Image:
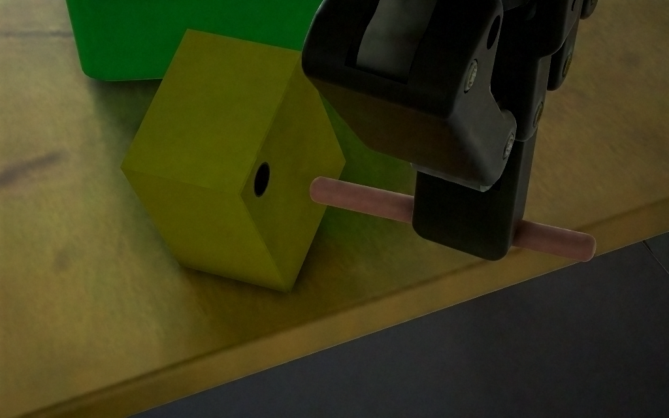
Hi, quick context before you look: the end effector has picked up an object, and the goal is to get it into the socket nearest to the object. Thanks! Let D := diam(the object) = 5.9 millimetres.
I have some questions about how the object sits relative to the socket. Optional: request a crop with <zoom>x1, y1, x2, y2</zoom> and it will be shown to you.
<zoom>220, 50, 460, 290</zoom>
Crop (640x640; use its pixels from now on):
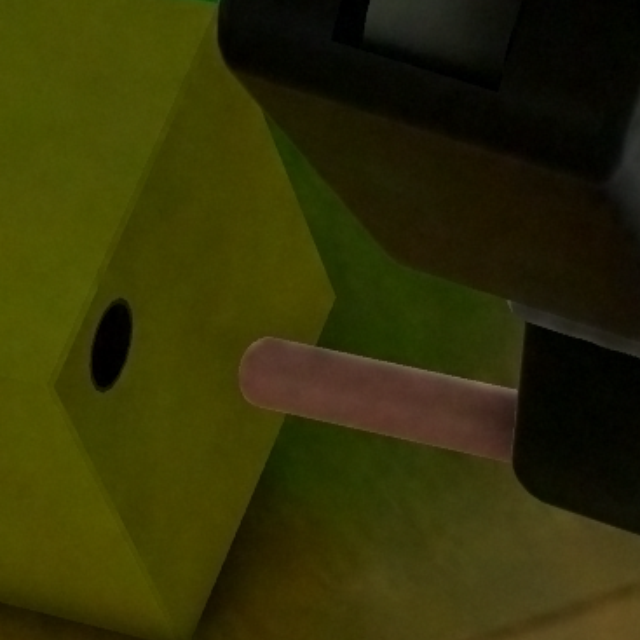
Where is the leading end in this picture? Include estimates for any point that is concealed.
(245, 367)
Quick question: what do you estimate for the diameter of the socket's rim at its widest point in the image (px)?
86 px
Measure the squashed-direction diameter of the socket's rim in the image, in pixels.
34 px
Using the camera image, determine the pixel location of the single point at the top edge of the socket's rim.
(121, 303)
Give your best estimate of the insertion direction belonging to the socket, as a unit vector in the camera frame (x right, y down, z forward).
[-0.91, -0.21, 0.35]
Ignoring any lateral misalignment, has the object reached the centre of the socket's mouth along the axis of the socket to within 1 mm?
no
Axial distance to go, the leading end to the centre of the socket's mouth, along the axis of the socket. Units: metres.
0.0116 m
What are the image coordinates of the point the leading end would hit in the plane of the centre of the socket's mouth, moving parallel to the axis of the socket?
(121, 339)
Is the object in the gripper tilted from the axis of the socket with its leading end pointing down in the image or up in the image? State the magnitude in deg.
down, 1°
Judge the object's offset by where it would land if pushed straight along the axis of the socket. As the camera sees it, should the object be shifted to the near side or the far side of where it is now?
the near side
